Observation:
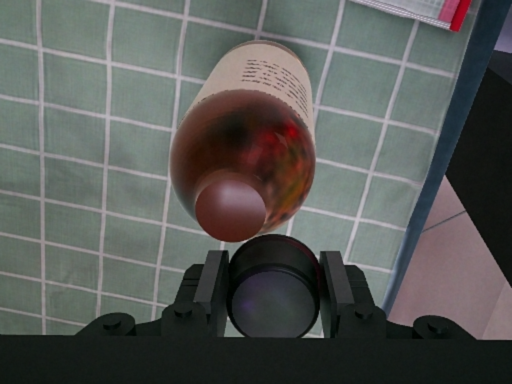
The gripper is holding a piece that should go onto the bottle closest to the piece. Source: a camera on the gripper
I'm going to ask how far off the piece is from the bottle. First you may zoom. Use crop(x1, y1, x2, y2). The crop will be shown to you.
crop(160, 70, 440, 350)
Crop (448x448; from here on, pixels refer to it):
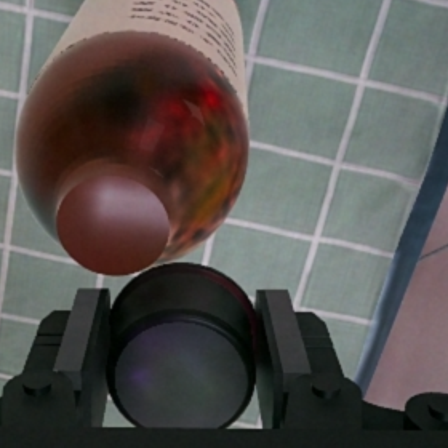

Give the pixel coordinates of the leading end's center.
[182, 330]

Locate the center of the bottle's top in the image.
[112, 227]

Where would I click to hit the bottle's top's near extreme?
[119, 175]

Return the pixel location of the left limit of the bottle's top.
[55, 218]

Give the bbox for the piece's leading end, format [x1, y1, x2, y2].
[108, 261, 258, 395]

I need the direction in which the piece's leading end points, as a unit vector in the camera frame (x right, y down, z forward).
[0.06, -0.33, 0.94]

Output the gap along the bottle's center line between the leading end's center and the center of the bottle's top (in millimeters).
13.9 mm

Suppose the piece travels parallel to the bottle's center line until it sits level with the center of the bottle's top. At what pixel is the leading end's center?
[185, 296]

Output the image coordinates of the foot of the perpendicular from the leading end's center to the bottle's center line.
[104, 258]

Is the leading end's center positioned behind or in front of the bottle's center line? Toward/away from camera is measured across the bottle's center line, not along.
behind

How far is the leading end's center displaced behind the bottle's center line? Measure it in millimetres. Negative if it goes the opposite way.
15.4

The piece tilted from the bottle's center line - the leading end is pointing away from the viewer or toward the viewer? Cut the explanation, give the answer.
away

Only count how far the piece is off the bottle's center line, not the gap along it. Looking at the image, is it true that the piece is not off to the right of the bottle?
No

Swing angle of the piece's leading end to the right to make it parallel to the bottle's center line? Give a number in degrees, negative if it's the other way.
0
